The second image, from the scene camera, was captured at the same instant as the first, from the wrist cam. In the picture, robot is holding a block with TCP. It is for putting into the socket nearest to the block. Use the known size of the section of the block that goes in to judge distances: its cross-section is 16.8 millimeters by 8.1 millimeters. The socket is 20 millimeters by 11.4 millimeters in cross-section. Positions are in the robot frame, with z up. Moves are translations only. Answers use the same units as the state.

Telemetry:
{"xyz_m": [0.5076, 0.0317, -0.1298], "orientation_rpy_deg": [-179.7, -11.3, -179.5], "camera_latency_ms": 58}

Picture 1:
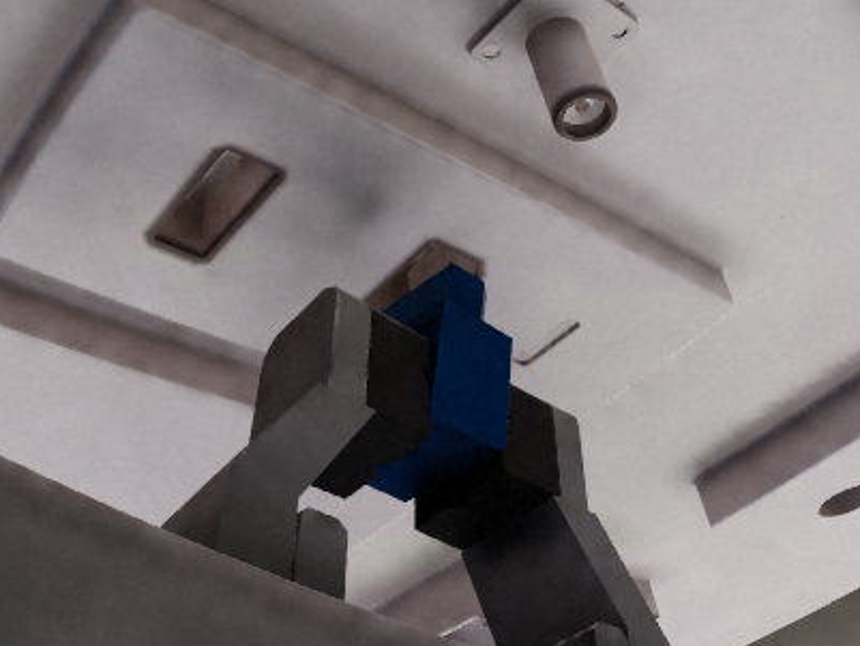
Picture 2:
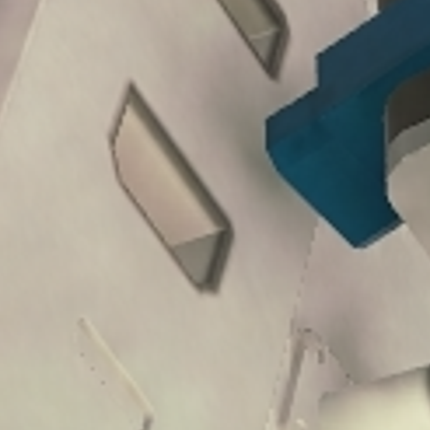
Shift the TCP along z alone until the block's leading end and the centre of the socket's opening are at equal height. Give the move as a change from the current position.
[0.0000, 0.0000, -0.0109]
